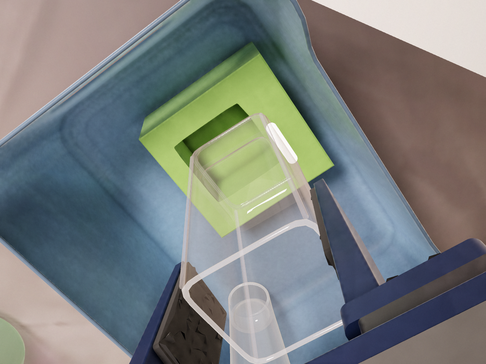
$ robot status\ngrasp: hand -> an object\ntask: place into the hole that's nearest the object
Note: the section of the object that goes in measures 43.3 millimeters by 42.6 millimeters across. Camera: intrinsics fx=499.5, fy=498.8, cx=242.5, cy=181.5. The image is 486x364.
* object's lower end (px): (246, 162)
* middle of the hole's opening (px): (228, 154)
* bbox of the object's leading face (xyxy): [186, 107, 303, 211]
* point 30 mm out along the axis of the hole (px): (232, 176)
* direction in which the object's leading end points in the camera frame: [-0.11, -0.52, 0.85]
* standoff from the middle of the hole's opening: 39.5 mm
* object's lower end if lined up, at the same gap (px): (233, 183)
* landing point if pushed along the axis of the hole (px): (239, 135)
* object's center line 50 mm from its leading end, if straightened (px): (259, 210)
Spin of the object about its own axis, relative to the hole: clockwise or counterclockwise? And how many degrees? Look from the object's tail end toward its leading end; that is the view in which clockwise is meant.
clockwise, 1 degree
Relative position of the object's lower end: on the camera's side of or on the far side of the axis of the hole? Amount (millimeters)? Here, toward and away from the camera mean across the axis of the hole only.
camera's side, 9.5 mm
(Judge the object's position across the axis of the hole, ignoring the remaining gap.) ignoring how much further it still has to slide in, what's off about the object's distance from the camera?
it's too close
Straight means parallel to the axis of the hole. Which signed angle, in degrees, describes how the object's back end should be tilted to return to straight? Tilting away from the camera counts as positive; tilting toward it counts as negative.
-7°
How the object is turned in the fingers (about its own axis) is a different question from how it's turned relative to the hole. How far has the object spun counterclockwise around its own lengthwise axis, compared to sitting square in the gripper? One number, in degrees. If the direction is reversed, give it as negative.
-1
